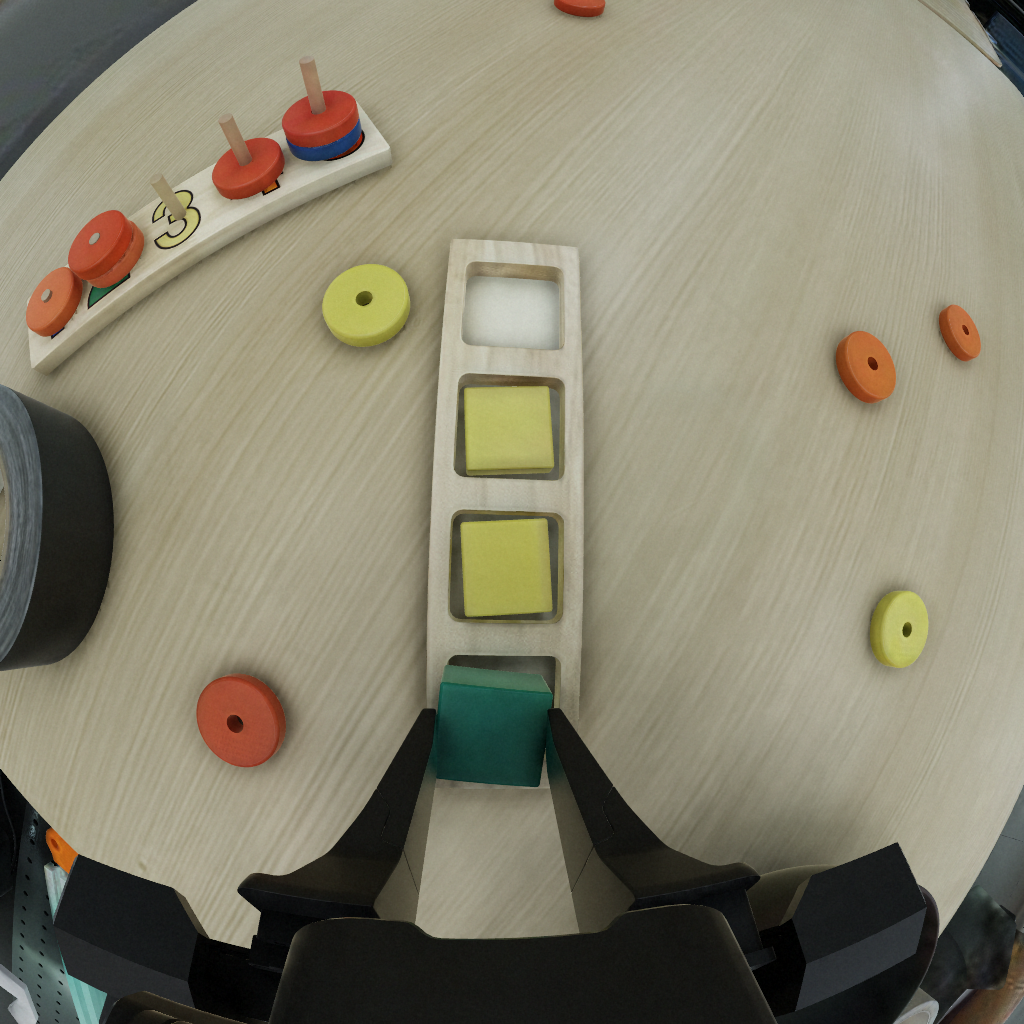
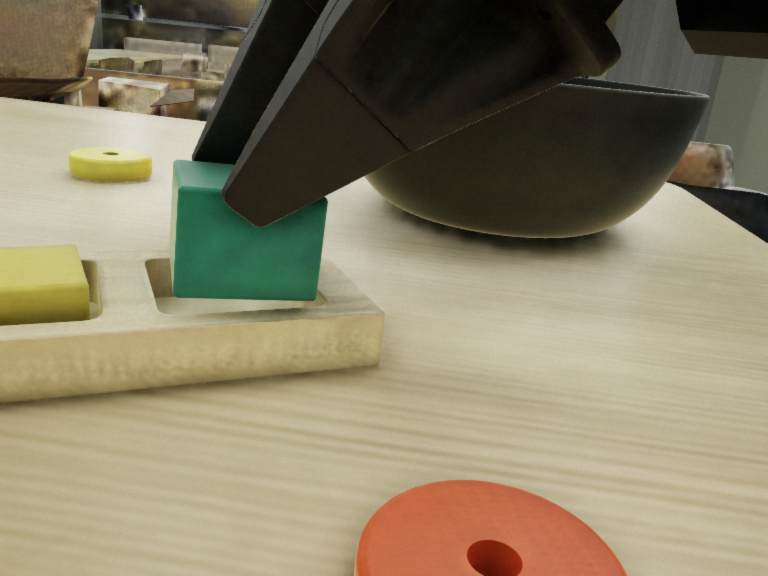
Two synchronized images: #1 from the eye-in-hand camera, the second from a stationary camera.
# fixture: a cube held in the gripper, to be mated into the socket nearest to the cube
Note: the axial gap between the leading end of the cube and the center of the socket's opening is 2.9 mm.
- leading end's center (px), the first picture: [488, 713]
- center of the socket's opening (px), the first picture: [503, 709]
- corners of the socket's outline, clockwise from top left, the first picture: [446, 654], [561, 655], [557, 760], [445, 760]
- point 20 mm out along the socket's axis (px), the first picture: [506, 726]
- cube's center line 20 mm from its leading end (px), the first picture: [490, 733]
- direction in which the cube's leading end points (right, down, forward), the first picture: [-0.08, 0.07, 0.99]
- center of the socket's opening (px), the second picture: [232, 280]
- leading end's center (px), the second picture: [238, 276]
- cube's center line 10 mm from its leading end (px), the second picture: [241, 237]
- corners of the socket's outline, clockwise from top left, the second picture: [142, 258], [286, 254], [331, 305], [159, 315]
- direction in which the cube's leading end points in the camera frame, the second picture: [-0.14, 0.94, 0.31]
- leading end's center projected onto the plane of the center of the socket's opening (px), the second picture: [238, 287]
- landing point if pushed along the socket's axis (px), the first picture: [488, 711]
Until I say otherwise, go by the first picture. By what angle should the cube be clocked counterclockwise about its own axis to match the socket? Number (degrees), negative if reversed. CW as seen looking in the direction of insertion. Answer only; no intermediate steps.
+5
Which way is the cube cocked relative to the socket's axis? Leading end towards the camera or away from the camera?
towards
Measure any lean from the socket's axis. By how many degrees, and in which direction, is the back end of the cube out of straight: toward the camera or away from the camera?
3°, away from the camera
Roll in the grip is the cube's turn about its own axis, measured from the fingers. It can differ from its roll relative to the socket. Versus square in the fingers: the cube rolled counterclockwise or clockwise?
clockwise
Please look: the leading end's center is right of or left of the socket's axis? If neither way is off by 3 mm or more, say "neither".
left
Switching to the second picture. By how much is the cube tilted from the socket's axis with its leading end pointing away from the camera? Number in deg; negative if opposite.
-1
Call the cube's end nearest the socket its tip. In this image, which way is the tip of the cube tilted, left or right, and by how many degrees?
Left, 3 degrees
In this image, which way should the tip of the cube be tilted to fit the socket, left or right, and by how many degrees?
Right, 3 degrees
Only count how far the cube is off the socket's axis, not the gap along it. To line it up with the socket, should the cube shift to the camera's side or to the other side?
the other side
